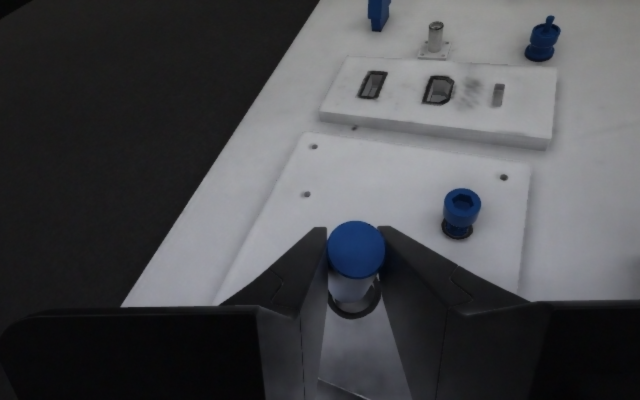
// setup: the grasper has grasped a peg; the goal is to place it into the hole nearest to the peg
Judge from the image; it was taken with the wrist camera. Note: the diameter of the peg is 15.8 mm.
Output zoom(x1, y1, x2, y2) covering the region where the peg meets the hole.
zoom(260, 160, 430, 330)
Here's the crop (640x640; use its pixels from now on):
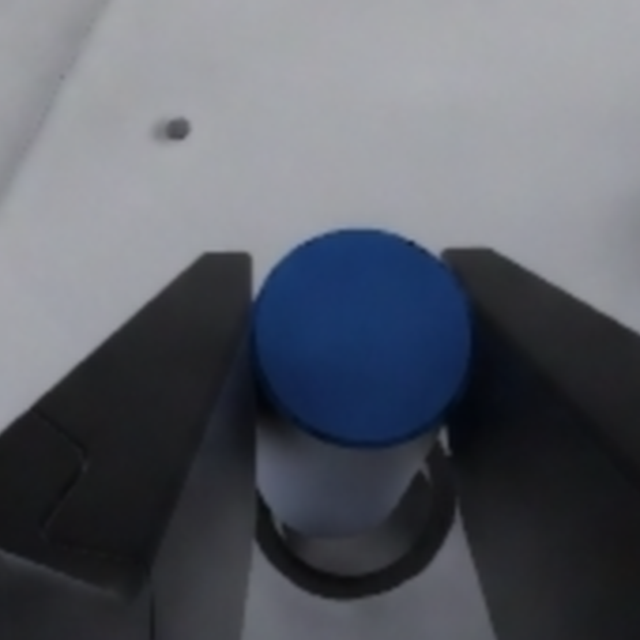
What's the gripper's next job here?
Tilt the peg's upper end 6.3 deg left and 13.5 deg away from the camera, pivoting on its bottom. Shift the peg 0.8 mm right and 2.9 mm towards the camera. Then push it straight in.
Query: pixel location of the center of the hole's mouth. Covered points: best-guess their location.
[350, 492]
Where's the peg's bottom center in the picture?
[330, 461]
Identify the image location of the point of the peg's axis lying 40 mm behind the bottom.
[354, 366]
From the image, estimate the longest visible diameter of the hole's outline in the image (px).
163 px
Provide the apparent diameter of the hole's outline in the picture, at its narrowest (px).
158 px
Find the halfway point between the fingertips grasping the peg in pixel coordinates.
[333, 310]
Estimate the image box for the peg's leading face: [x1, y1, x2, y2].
[253, 385, 407, 540]
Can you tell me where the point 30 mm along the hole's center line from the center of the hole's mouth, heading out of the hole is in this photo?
[305, 372]
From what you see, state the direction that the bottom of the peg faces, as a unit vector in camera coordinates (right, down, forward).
[0.03, 0.39, 0.92]
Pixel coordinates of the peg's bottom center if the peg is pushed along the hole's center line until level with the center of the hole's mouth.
[334, 470]
